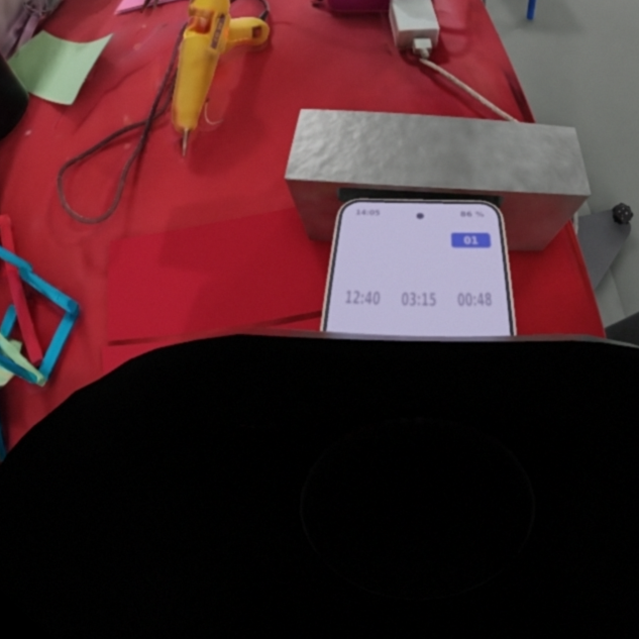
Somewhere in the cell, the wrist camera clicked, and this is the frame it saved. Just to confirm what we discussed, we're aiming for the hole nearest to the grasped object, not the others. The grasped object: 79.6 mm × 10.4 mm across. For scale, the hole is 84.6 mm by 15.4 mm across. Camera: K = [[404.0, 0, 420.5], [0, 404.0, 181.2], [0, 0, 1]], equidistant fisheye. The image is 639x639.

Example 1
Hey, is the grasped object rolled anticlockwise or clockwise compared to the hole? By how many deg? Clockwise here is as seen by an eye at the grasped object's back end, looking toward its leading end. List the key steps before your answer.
Across its leading end, its midline runs from (351, 202) to (489, 205)
Matched to the hole, that would run from (350, 199) to (488, 208)
So it's rolled about 4° anticlockwise
Answer: 4° anticlockwise
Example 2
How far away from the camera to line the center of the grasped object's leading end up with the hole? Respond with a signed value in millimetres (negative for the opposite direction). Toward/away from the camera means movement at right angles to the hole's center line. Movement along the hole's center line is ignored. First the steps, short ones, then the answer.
Leading end at (420, 204), hole at (420, 199)
Gap along the axis ≈ 4.7 mm
Pushed straight in, it lands at (420, 196)
Its miss has a component of 3.3 px nearer to the camera
Scale that way ≈ 0.98 px/mm
Offset = 3.3 / 0.98 = 3.4 mm
Answer: 3.4
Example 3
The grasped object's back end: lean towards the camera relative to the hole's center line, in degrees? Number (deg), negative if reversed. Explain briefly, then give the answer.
Leading end at (420, 204)
50 mm back along its center line: (418, 298)
If it were straight, that would be at (418, 303)
The difference has a component of 4.3 px nearer to the camera
At about 0.58 px/mm, that's 4.3 / 0.58 = 7.4 mm
Its back end leans asin(7.4 / 50) = 9° that way, so its leading end points further from the camera
Answer: 9
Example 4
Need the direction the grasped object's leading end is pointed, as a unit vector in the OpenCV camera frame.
[0.01, -0.76, 0.64]
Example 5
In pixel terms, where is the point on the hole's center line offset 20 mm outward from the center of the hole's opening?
(419, 235)
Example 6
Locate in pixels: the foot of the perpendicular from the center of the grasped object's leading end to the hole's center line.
(420, 207)
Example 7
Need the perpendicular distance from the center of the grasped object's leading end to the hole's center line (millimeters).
3.4
